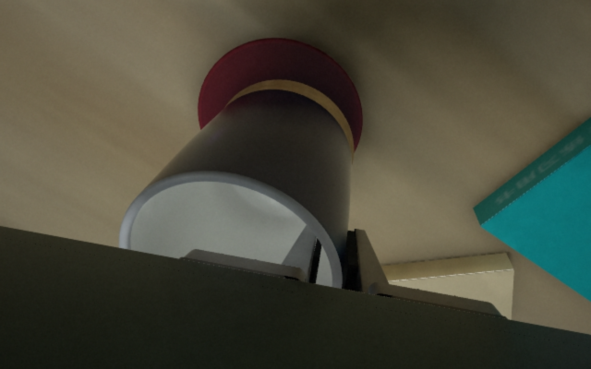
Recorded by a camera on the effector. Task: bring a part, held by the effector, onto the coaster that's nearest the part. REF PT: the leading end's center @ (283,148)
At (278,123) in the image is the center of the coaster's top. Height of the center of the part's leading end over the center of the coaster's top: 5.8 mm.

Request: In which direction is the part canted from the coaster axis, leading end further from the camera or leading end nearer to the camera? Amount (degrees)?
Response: further, 3 degrees

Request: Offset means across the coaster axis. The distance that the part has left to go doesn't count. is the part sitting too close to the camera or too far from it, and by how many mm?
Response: too far from the camera, 10.9 mm

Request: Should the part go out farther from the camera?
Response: No

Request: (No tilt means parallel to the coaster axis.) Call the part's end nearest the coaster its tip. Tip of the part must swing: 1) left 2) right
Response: 1

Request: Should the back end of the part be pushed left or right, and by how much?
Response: Right, 5°

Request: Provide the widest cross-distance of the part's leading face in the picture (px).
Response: 140 px

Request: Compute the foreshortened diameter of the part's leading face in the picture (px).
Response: 124 px

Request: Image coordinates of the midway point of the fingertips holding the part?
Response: (331,255)

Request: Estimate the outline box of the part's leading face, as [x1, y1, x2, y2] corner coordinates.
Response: [216, 79, 354, 207]

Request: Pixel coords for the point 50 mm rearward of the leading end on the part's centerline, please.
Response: (262,195)

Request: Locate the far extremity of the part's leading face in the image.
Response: (268,203)

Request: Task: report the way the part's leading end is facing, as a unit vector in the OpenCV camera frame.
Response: [0.17, -0.49, 0.85]

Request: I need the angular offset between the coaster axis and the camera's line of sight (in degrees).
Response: 27 degrees

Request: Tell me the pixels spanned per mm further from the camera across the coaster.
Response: 1.6

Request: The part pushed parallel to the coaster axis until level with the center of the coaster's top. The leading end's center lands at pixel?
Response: (284,143)
